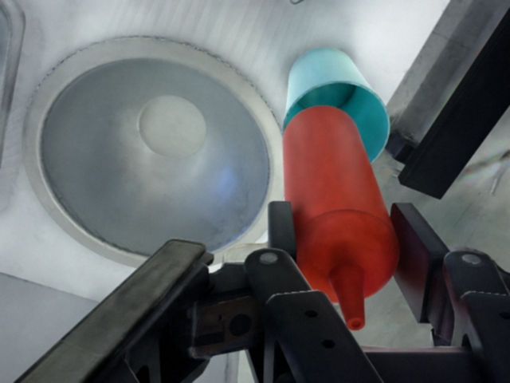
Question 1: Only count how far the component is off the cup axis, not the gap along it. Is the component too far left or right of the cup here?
left

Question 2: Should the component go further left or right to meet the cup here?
right

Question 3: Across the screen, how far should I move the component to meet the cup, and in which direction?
7.6 mm to the right
